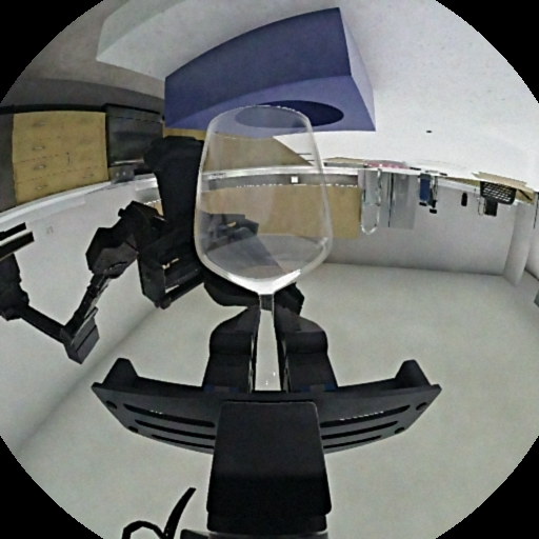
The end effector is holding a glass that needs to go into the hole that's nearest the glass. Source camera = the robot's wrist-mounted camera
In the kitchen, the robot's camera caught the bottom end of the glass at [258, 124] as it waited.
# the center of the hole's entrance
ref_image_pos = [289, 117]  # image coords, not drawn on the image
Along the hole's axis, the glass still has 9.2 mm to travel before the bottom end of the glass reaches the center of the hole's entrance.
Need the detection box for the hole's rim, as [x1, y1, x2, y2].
[234, 100, 343, 128]

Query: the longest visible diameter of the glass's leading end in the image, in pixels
102

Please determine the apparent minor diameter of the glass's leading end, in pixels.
33

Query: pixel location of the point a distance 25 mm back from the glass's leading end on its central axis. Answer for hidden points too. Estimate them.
[260, 161]

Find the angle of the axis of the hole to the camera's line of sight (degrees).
75

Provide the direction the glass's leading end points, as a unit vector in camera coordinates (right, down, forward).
[-0.05, -0.95, -0.31]

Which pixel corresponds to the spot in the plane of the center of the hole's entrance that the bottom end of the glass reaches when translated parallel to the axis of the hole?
[258, 111]

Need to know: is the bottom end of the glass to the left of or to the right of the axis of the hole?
left

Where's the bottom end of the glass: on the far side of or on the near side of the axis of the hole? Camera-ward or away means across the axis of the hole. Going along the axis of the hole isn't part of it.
near side

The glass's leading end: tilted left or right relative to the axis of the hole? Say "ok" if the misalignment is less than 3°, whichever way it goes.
ok

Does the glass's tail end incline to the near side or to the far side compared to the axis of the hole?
near side

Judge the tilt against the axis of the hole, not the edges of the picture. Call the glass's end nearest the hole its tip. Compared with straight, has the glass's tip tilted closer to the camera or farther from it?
Farther from the camera.

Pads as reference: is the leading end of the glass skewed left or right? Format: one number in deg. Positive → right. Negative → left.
-3
